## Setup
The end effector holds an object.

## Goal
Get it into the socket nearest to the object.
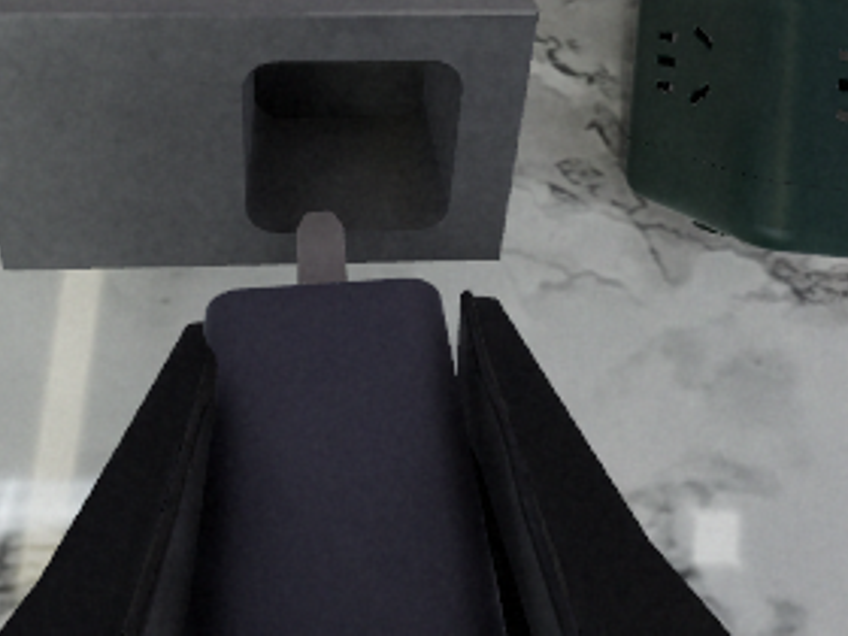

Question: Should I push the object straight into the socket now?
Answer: Not yet. Swing the object's tail end 4 deg nearer to the camera, pivoting on its leading end. Twist it 3 deg clockwise, as seen from its tail end. Shift the object 5.2 mm to the right and 6.2 mm nearer to the camera. Then guide it straight in.
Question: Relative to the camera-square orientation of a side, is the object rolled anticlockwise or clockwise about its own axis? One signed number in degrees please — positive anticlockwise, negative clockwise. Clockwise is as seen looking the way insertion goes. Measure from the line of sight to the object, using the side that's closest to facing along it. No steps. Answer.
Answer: 0
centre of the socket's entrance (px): (350, 151)
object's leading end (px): (320, 245)
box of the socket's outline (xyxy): [240, 59, 466, 233]
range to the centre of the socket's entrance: 12.4 cm
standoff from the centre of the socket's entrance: 11.6 mm
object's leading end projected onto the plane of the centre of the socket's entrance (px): (318, 184)
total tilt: 4 deg
